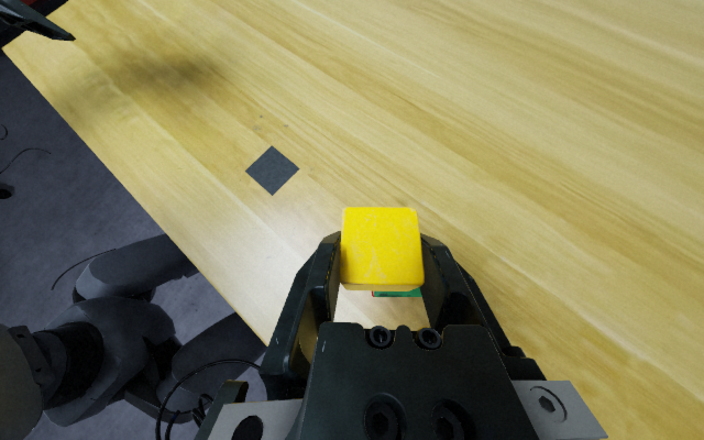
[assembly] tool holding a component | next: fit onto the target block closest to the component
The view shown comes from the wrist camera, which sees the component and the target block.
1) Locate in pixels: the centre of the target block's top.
(400, 268)
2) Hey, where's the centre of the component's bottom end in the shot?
(375, 259)
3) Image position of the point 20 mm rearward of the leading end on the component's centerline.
(378, 252)
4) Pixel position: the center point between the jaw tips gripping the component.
(378, 234)
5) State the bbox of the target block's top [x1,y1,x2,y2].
[371, 240, 431, 297]
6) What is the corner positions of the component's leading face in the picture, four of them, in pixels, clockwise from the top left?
(347, 231), (403, 231), (408, 291), (345, 290)
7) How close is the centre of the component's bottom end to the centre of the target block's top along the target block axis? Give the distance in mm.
Unclear from nearly end-on: probably 3 to 21 mm. A side view would help.
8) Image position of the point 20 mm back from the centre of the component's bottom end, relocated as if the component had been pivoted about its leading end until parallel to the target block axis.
(377, 256)
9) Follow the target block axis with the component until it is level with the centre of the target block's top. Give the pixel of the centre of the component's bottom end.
(375, 261)
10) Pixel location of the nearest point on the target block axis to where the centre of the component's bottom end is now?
(403, 267)
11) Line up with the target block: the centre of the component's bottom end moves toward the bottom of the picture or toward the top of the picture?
down
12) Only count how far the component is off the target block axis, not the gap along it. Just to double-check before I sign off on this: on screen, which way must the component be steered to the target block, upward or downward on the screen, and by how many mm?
Downward, 4.9 mm
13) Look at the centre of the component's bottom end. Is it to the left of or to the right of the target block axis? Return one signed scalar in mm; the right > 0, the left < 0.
-18.2
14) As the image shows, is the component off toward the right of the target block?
No
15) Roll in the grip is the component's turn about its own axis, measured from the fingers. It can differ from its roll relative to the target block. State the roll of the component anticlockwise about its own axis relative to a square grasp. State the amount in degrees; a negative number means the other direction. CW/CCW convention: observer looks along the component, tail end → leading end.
1.2
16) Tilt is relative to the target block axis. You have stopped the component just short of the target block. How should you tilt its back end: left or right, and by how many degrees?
Left, 1.8°
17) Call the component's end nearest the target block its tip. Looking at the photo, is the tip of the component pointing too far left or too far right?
It's pointing too far left.
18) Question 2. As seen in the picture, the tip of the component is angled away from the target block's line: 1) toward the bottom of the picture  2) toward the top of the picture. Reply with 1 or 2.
1
